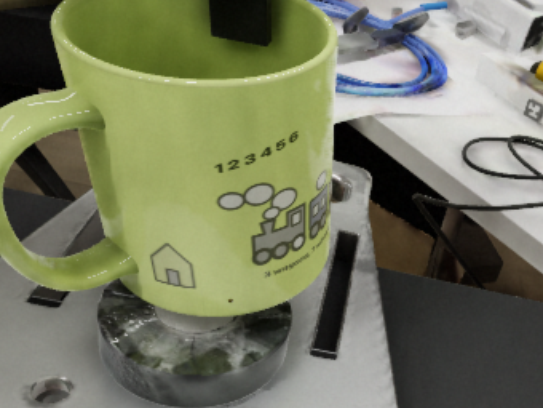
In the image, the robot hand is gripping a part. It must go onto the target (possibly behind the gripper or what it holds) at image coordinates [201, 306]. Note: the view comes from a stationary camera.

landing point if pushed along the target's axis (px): (224, 267)
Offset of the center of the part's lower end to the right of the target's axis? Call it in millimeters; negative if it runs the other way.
7.3
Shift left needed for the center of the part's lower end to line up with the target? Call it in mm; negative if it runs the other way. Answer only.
7.3
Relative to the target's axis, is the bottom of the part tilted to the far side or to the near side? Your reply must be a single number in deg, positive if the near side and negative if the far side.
-2.0
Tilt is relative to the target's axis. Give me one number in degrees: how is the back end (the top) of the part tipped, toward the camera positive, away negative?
+2.0°
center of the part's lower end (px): (225, 247)
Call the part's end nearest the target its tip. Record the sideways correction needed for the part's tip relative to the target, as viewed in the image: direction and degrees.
Left, 8.0°
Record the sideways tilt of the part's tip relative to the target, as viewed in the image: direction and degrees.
Right, 8.0°
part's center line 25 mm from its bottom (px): (221, 198)
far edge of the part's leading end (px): (229, 189)
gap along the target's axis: 10.5 mm
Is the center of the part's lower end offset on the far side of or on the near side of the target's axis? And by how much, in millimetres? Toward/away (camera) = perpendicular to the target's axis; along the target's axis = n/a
25.8 mm to the far side
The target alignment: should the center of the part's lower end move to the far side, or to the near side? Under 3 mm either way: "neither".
near side
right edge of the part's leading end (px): (328, 246)
